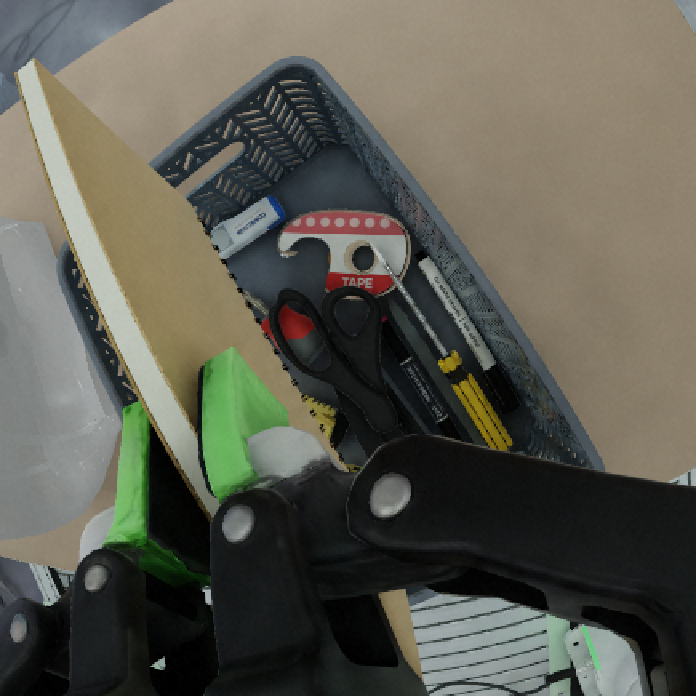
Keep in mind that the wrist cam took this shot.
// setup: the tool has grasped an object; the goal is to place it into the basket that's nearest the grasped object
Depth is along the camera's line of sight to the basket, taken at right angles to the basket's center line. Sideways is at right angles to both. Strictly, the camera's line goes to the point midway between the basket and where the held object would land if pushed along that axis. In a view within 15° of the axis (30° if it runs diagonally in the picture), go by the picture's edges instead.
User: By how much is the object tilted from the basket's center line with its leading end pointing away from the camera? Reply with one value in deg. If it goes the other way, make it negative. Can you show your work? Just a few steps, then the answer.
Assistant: If it were straight, the object would be seen about 20° from end-on
It's seen about 9° from end-on
Its rear end leans 20 - 9 = 11° nearer to the camera, so its leading end points further from the camera
Answer: 11
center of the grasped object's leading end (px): (284, 378)
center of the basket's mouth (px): (284, 374)
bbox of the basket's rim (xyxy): [53, 50, 605, 643]
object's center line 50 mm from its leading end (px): (264, 387)
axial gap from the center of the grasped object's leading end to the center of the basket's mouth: 2.8 mm
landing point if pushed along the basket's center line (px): (285, 378)
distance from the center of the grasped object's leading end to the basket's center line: 1.8 mm
